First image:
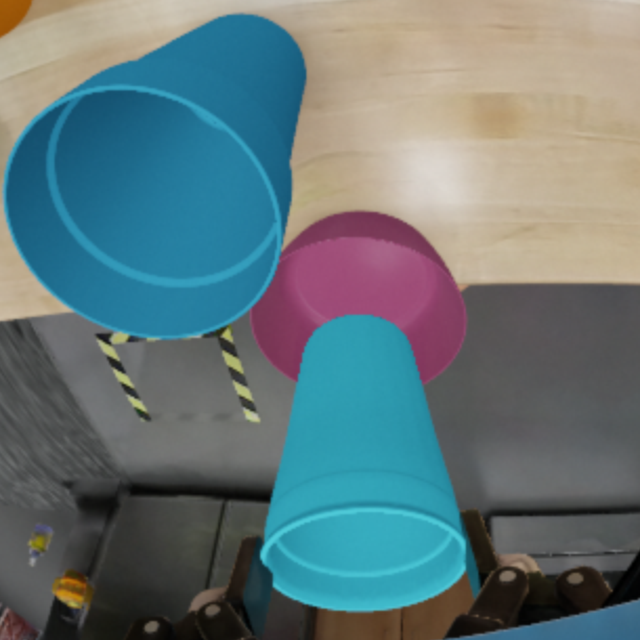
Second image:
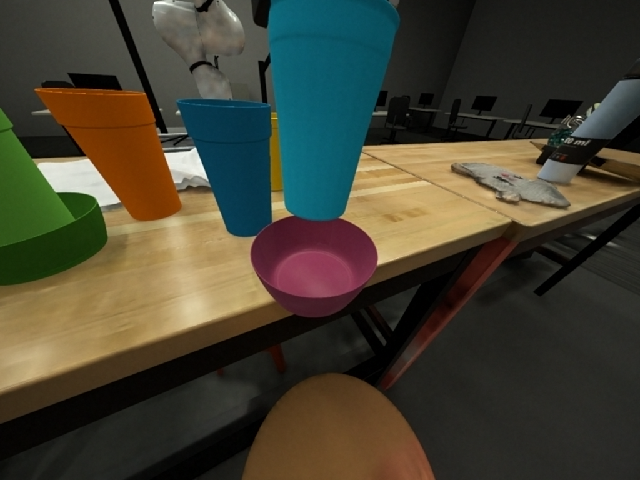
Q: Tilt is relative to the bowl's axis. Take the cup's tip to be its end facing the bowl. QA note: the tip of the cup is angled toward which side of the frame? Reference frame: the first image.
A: Left

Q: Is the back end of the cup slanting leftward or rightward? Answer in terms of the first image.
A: It slants rightward.

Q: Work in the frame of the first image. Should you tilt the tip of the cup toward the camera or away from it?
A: toward

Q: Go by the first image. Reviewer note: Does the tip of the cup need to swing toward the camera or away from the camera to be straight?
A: The tip needs to swing 5° toward the camera.

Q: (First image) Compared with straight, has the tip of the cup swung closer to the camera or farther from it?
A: farther

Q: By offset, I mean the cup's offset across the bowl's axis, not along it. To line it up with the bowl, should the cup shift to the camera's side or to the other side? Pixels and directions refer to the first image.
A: the other side
